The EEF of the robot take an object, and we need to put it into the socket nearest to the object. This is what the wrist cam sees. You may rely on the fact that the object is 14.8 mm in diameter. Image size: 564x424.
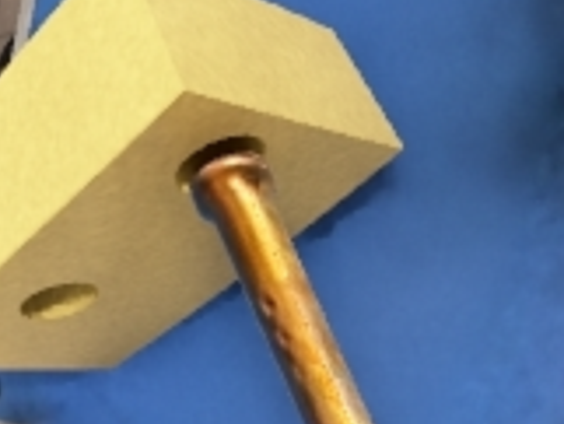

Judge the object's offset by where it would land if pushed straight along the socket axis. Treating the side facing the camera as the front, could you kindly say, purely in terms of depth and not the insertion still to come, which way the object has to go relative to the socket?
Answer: Toward the back
